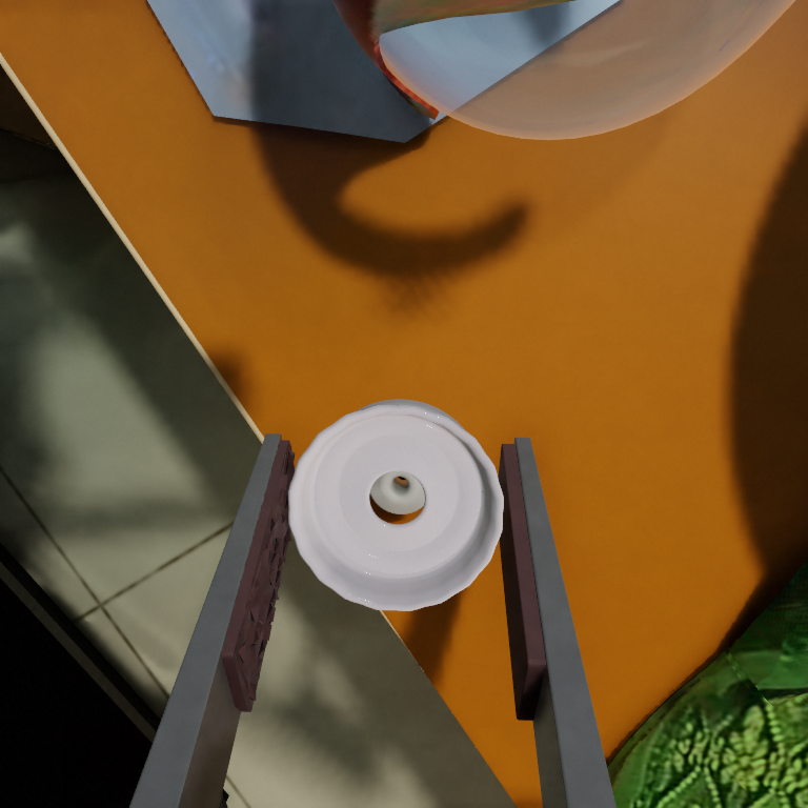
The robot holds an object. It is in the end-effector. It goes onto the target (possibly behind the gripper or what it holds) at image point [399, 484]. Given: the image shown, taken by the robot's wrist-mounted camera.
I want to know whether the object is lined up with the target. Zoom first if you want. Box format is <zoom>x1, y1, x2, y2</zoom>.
<zoom>300, 340, 530, 570</zoom>
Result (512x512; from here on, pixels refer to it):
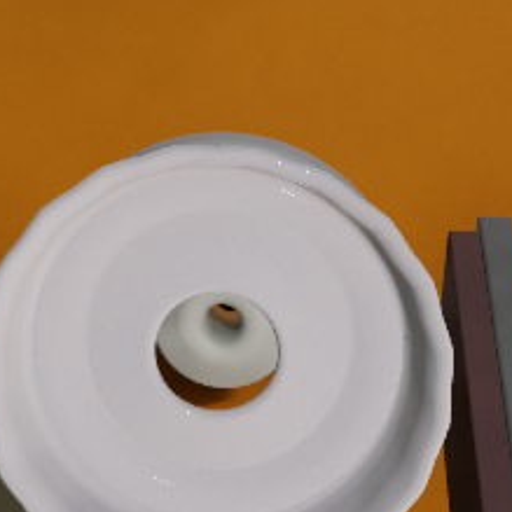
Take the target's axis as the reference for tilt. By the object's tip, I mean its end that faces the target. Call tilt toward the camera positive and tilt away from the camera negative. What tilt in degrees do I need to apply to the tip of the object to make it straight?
+2°
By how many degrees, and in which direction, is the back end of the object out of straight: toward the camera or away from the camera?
2°, toward the camera
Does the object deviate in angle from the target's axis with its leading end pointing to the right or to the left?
left
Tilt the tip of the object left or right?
Right
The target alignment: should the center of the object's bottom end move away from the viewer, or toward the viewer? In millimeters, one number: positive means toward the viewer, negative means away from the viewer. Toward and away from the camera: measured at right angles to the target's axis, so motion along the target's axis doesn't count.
-2.3
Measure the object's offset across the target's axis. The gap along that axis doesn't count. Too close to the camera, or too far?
Too close.
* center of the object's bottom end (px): (222, 312)
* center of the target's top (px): (221, 321)
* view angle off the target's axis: 19°
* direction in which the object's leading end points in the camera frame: [0.04, -0.18, 0.98]
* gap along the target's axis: 3.3 mm
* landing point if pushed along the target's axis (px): (225, 303)
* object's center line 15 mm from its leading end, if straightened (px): (205, 356)
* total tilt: 4°
